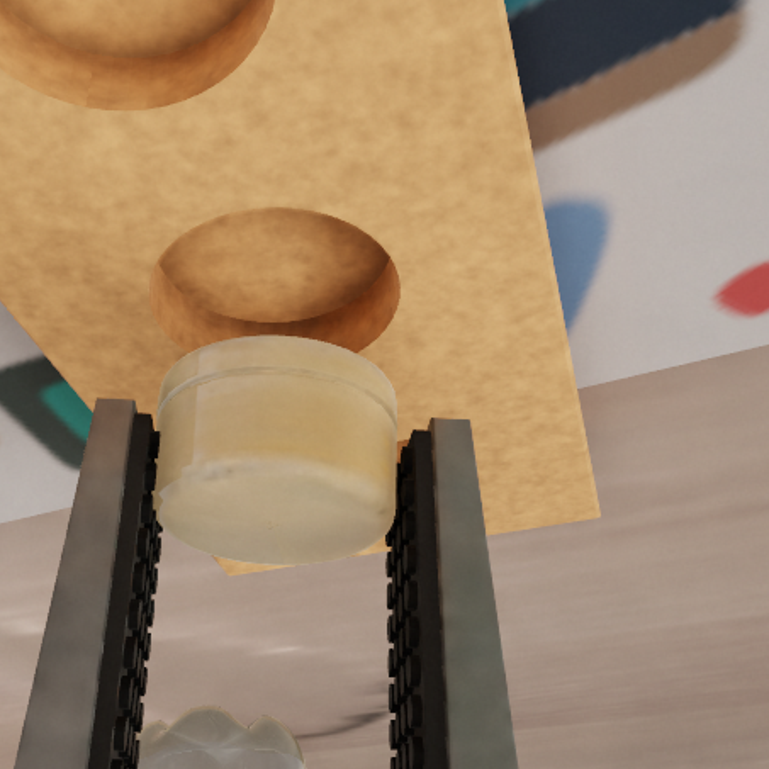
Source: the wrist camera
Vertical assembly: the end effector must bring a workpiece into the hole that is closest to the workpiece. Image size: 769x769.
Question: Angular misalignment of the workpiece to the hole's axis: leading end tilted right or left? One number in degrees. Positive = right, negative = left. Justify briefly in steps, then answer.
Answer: Leading end at [277, 398]
10 mm back along its center line: [274, 469]
If it were straight, that would be at [278, 465]
The difference has a component of 4.2 px left
At about 8.22 px/mm, that's 4.2 / 8.22 = 0.5 mm
Its tail end leans asin(0.5 / 10) = 3° that way, so its leading end points right
Answer: 3

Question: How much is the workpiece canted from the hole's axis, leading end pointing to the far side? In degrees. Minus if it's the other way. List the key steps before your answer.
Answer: Leading end at [277, 398]
10 mm back along its center line: [274, 469]
If it were straight, that would be at [278, 465]
The difference has a component of 4.2 px to the far side
At about 4.37 px/mm, that's 4.2 / 4.37 = 1.0 mm
Its tail end leans asin(1.0 / 10) = 6° that way, so its leading end points to the near side
Answer: -6

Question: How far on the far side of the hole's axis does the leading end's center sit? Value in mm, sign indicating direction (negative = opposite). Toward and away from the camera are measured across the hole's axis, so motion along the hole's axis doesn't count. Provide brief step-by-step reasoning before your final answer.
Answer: Leading end at [277, 398], hole at [274, 298]
Gap along the axis ≈ 16.9 mm
Pushed straight in, it lands at [275, 298]
Its miss has a component of 0.1 px to the near side
Scale that way ≈ 4.73 px/mm
Offset = 0.1 / 4.73 = 0.0 mm
Answer: 0.0

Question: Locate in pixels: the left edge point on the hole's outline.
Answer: [149, 300]

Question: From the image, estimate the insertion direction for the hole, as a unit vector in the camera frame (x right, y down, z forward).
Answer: [0.00, -0.75, 0.66]

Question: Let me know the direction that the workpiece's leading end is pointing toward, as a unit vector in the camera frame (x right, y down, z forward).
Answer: [0.05, -0.81, 0.59]
